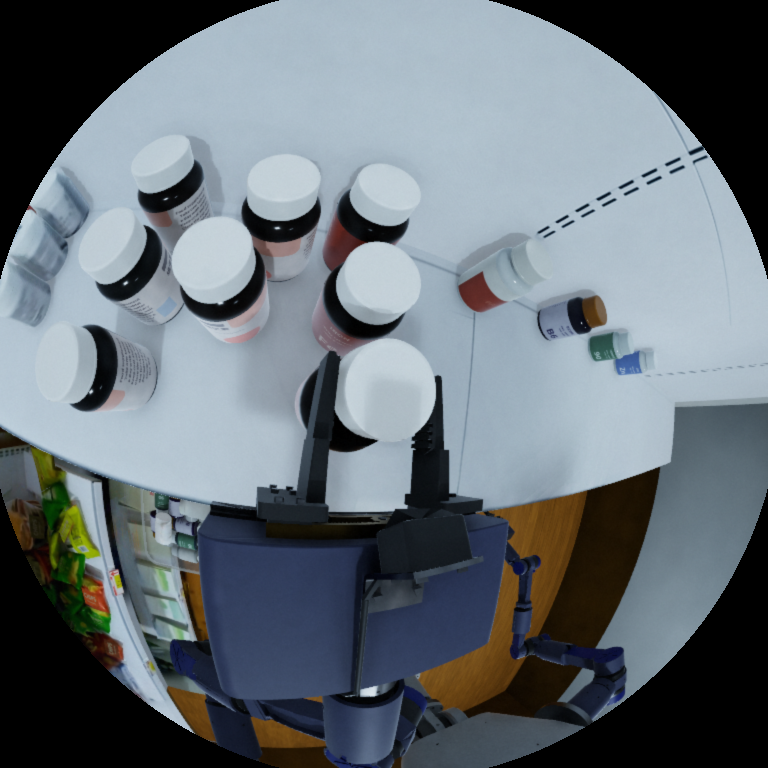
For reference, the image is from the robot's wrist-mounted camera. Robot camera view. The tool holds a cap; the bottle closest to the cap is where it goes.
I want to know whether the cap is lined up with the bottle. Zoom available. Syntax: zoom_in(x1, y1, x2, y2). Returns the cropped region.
zoom_in(290, 300, 470, 480)
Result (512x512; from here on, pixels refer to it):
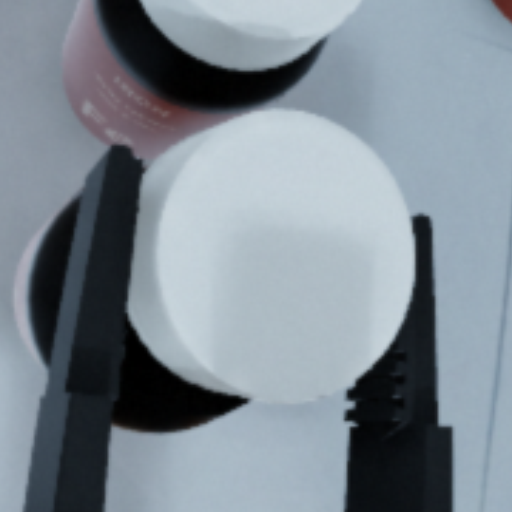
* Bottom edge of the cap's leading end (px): (252,393)
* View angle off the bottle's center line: 15.8°
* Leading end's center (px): (247,259)
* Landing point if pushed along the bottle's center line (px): (240,260)
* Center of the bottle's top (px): (200,302)

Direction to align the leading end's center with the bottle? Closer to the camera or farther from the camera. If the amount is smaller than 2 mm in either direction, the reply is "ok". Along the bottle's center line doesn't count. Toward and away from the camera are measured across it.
Closer

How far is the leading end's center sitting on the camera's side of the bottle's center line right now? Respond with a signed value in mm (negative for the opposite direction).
-8

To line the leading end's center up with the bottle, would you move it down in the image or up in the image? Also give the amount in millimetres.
7 mm down

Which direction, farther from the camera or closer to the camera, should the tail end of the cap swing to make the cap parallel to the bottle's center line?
Closer

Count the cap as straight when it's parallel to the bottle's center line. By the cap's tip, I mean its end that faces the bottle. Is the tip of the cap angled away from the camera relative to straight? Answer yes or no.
no
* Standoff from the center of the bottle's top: 4 mm
